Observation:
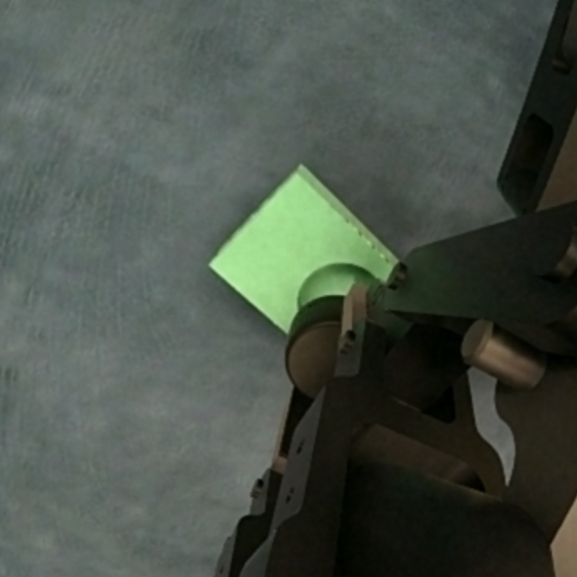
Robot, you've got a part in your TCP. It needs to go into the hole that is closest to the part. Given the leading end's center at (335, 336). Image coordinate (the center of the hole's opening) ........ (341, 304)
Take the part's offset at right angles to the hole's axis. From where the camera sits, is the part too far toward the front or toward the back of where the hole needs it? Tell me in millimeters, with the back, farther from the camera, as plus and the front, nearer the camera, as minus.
+1.6 mm
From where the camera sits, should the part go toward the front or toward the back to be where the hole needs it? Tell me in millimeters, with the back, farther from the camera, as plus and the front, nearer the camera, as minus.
-1.6 mm
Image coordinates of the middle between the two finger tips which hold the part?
(350, 365)
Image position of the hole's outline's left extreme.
(297, 305)
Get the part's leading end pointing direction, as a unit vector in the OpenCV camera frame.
[-0.05, -0.43, 0.90]
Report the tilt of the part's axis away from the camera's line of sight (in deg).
28.5 deg
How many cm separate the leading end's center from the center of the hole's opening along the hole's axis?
2.09 cm
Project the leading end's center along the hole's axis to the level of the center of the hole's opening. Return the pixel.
(335, 308)
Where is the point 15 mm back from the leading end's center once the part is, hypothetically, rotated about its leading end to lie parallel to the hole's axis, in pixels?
(335, 362)
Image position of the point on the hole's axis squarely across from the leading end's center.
(342, 332)
